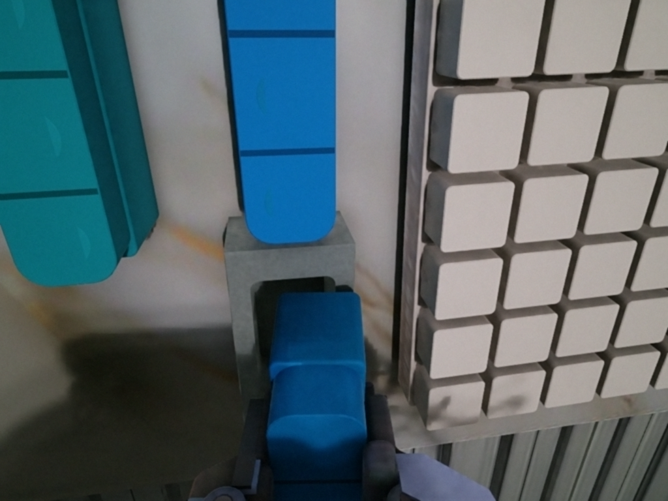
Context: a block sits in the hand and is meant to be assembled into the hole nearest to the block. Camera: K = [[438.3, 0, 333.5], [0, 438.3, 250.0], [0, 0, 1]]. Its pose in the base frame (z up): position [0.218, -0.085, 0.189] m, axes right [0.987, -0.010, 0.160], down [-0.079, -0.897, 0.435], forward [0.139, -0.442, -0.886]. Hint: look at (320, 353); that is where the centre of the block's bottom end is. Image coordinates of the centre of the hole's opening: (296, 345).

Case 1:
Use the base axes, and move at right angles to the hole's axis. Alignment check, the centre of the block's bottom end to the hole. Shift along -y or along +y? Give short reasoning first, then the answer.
Move right ≈ -9.6 mm, along [1.00, 0.10, 0.00]
Move farther from the camera ≈ -2.7 mm, along [0.10, -1.00, 0.00]
y: -9.6 × 0.1 + -2.7 × -1.0 = 1.7 mm
Answer: +y

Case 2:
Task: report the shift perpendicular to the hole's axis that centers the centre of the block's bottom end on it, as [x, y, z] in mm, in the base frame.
[-9.9, 1.8, 0.0]

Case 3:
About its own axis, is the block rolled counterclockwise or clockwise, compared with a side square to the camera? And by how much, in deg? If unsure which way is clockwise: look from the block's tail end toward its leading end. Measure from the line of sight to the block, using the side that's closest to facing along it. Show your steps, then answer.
Across its leading end, its midline runs from (282, 354) to (358, 353)
Square to the camera, that would run from (281, 353) to (358, 354)
So it's rolled about 2° counterclockwise
Answer: 2 degrees counterclockwise

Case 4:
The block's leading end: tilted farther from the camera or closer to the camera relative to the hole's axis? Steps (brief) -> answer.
If it were straight, the block would be seen about 40° from end-on
It's seen about 43° from end-on
Its tail end leans 43 - 40 = 3° farther from the camera, so its leading end points closer to the camera
Answer: Closer

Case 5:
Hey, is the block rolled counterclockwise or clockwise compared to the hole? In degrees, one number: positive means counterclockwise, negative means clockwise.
1

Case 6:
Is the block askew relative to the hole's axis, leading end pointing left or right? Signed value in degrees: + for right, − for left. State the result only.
9

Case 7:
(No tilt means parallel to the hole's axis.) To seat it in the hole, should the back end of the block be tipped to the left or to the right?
right

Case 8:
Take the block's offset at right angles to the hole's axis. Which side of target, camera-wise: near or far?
Far.

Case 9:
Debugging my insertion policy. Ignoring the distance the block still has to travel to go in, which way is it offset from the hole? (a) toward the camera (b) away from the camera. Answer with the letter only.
b

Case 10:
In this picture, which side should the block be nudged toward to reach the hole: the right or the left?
It should be nudged toward the left.

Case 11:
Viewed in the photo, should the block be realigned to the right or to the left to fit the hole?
Left

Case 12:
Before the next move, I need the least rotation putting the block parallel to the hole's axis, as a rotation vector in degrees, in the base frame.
[-4, 8, 0]
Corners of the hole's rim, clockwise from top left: (249, 281), (335, 275), (334, 398), (261, 407)
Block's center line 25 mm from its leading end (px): (319, 401)
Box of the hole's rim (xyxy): [249, 275, 335, 407]
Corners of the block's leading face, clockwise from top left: (276, 292), (360, 291), (357, 405), (286, 406)
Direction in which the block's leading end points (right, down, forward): [-0.01, -0.50, 0.86]
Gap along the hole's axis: 5.2 mm
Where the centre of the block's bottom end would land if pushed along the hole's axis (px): (318, 346)
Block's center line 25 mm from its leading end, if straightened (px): (329, 397)
